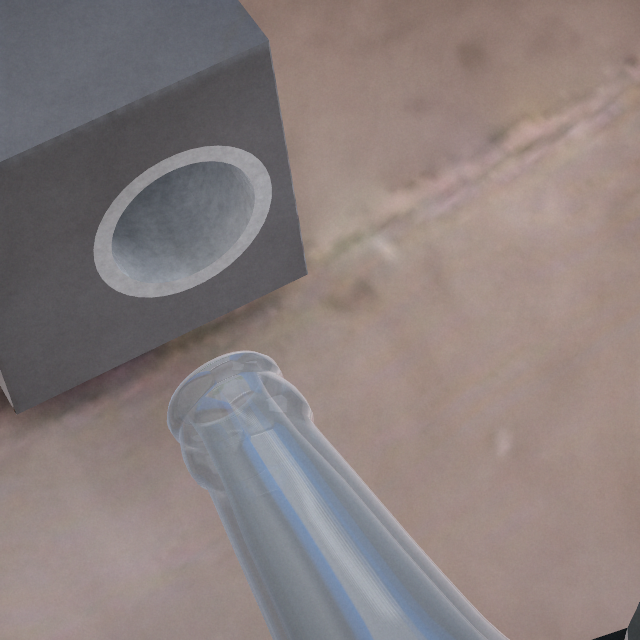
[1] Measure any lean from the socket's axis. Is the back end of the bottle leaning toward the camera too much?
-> No

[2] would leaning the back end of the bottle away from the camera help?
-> no

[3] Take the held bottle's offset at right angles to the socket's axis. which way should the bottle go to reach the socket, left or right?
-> right

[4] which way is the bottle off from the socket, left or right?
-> left

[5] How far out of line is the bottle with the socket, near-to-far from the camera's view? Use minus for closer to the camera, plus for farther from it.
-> +11.7 mm

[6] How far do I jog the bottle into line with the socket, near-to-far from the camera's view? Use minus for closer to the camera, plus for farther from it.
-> -11.7 mm
